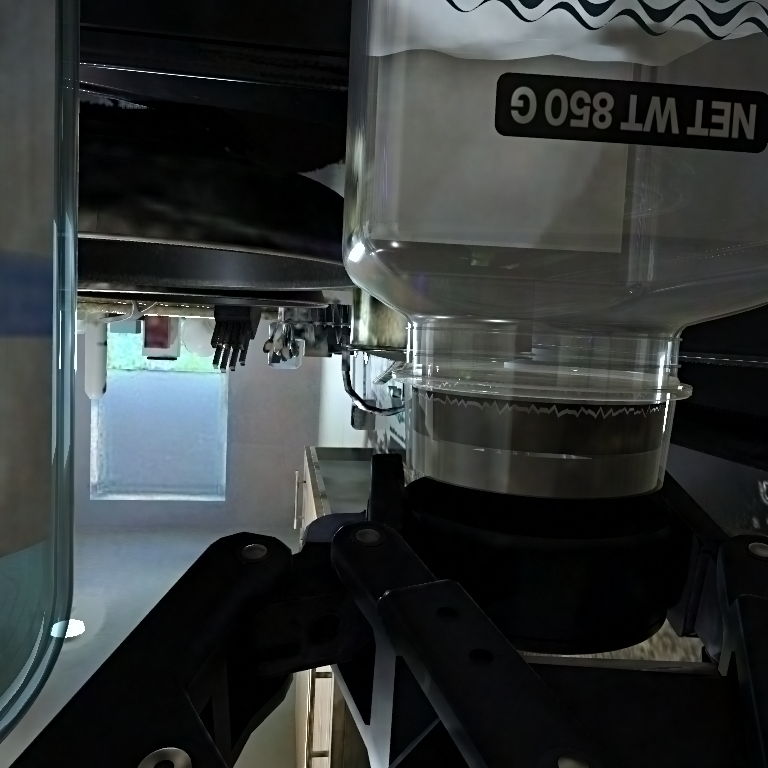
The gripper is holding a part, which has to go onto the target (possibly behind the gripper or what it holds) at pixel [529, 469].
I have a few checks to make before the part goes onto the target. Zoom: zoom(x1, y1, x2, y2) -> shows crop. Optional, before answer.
zoom(290, 270, 760, 740)
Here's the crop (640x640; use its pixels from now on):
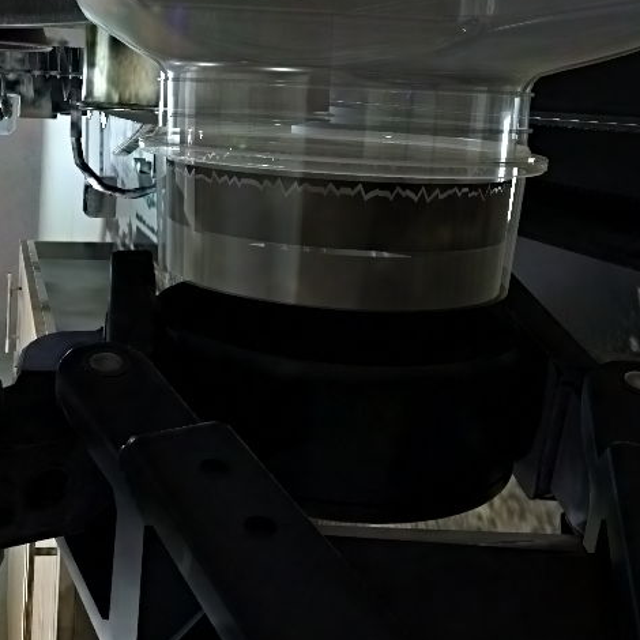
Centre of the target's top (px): (326, 271)
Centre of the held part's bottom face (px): (329, 311)
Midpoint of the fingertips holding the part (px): (301, 296)
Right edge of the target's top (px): (507, 286)
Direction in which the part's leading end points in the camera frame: [0.04, -0.99, -0.10]
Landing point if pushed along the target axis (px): (332, 262)
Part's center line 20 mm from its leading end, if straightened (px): (321, 439)
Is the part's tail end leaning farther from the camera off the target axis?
Yes
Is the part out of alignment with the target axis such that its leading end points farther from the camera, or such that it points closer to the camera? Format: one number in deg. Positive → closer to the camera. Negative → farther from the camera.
2
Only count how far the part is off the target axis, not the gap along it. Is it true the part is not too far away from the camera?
No
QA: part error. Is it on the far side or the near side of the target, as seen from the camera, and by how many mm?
Far side, 7.8 mm
